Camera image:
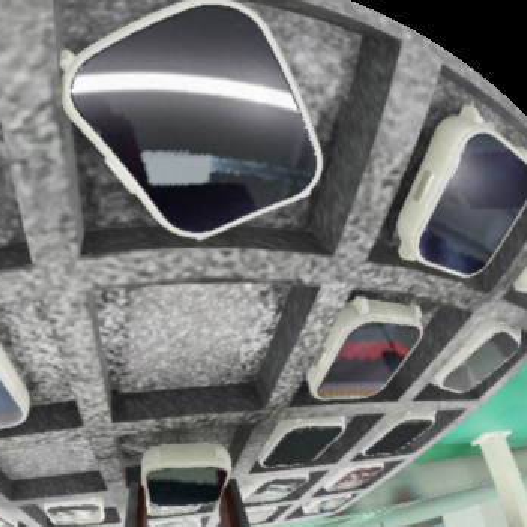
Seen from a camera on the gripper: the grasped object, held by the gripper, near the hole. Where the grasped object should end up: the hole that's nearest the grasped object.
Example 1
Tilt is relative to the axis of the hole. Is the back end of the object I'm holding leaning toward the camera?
Yes.

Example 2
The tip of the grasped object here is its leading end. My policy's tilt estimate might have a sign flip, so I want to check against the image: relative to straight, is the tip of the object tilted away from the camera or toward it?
The tip is tilted away from the camera.

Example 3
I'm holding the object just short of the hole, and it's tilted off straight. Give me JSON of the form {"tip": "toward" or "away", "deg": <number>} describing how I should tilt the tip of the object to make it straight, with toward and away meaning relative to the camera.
{"tip": "toward", "deg": 3.0}

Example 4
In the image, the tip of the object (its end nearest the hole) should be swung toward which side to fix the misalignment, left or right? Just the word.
left
